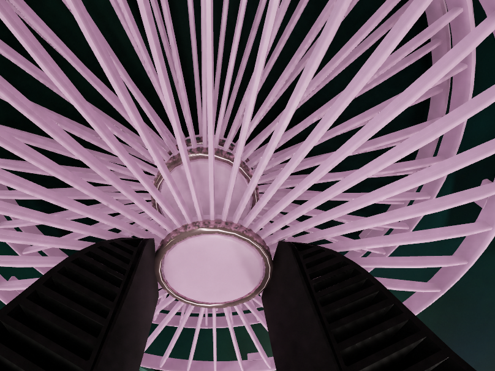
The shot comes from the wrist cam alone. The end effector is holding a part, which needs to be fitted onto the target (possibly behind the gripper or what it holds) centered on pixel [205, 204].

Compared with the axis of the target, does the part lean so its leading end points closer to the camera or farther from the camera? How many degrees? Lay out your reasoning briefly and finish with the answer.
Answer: Leading end at (213, 243)
10 mm back along its center line: (213, 268)
If it were straight, that would be at (214, 267)
The difference has a component of 0.6 px farther from the camera
At about 2.62 px/mm, that's 0.6 / 2.62 = 0.2 mm
Its rear end leans asin(0.2 / 10) = 1° that way, so its leading end points closer to the camera
So: 1 degree closer
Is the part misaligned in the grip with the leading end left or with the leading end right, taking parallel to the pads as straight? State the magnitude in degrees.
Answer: 0 degrees
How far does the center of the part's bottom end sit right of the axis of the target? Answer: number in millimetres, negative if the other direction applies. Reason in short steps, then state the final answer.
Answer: Leading end at (213, 243), target at (205, 204)
Gap along the axis ≈ 5.5 mm
Pushed straight on, it lands at (213, 232)
Its miss has a component of 8.3 px right
Scale that way ≈ 3.33 px/mm
Offset = 8.3 / 3.33 = 2.5 mm
So: 2.5
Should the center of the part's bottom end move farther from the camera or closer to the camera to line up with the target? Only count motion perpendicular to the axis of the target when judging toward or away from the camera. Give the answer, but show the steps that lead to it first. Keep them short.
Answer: Leading end at (213, 243), target at (205, 204)
Gap along the axis ≈ 5.5 mm
Pushed straight on, it lands at (213, 232)
Its miss has a component of 27.3 px farther from the camera
Scale that way ≈ 2.71 px/mm
Offset = 27.3 / 2.71 = 10.1 mm
So: closer
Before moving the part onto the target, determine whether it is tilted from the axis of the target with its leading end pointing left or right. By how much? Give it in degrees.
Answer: 1 degree right
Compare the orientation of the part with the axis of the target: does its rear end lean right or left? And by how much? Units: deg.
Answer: 1 degree left
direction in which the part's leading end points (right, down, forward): [0.01, -0.64, 0.76]
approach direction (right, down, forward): [-0.01, -0.63, 0.78]
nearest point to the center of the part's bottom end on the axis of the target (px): (205, 215)
